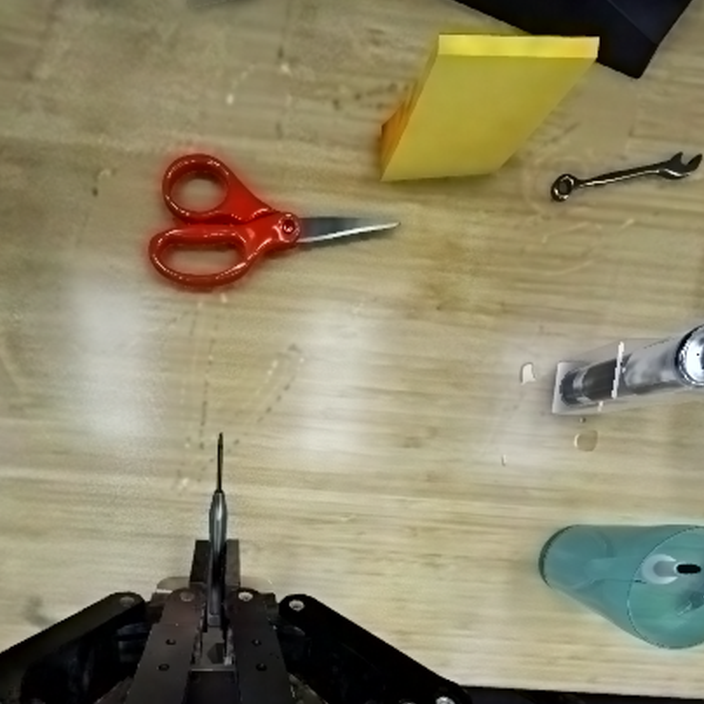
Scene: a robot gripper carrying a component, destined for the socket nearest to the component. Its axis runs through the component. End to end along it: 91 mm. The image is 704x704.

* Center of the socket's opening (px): [221, 652]
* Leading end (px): [215, 622]
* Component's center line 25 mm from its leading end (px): [216, 580]
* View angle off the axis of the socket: 44°
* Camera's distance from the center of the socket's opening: 21.1 cm
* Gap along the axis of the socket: 26 mm
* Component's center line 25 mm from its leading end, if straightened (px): [208, 580]
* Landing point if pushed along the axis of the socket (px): [221, 660]
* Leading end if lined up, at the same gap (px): [215, 615]
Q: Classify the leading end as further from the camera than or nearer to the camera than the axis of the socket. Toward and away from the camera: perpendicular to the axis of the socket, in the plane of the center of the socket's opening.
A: Nearer
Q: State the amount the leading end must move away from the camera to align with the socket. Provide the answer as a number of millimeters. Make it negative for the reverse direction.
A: +5
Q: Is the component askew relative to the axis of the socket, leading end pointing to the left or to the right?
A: Left
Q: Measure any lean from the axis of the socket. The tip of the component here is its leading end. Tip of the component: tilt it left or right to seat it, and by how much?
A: Right by 8°
